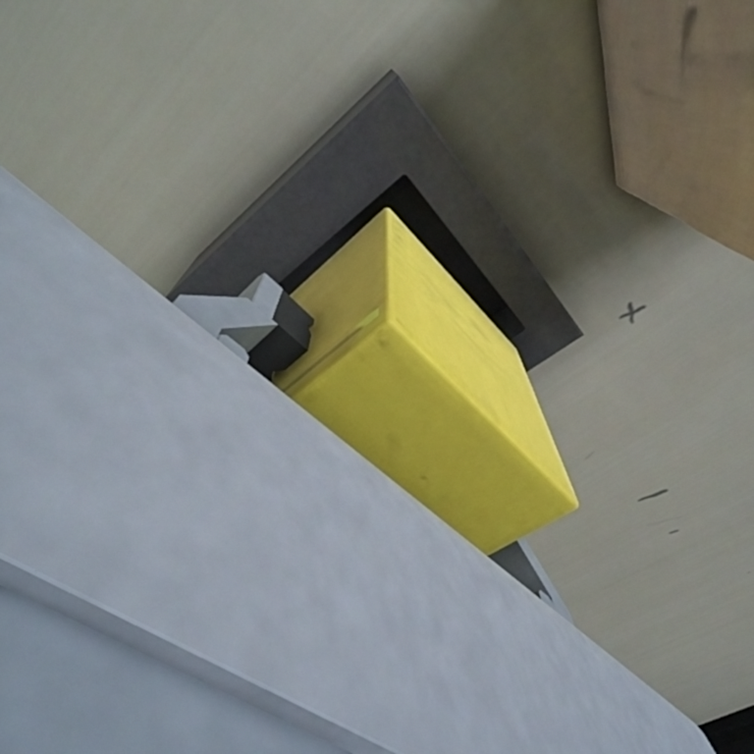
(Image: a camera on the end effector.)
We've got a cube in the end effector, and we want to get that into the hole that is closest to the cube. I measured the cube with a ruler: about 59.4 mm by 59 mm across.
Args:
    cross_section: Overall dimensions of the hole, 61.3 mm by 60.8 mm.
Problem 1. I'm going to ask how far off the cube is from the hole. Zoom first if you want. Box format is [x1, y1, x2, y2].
[200, 90, 660, 550]
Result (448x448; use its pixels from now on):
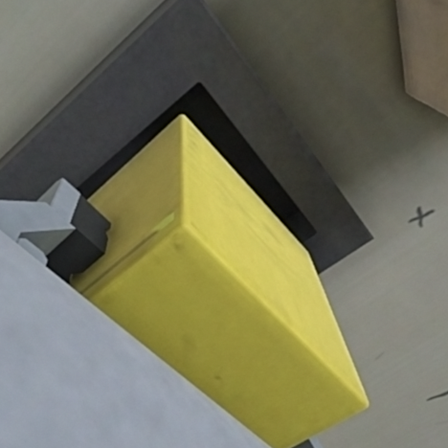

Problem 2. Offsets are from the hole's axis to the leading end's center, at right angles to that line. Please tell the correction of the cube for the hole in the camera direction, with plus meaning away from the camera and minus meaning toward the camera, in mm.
-5.0 mm

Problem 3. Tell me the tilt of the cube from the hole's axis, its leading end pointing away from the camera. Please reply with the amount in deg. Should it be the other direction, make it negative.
-1.5

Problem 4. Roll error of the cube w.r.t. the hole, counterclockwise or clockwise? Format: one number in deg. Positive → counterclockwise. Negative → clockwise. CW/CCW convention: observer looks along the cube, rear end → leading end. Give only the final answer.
+2.5

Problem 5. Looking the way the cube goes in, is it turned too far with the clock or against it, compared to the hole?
Against it

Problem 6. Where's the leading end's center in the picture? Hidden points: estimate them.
(174,247)

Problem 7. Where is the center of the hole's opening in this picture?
(183,224)

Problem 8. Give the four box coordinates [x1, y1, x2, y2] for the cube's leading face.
[40, 111, 309, 349]

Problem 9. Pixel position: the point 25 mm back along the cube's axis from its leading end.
(174,294)

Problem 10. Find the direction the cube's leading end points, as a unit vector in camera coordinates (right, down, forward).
[0.01, -0.56, 0.83]

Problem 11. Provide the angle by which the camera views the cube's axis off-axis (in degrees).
30.3

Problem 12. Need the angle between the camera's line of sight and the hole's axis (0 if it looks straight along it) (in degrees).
26.2

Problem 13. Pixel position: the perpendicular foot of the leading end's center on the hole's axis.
(184,232)

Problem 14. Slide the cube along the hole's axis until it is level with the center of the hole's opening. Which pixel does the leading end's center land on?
(174,238)
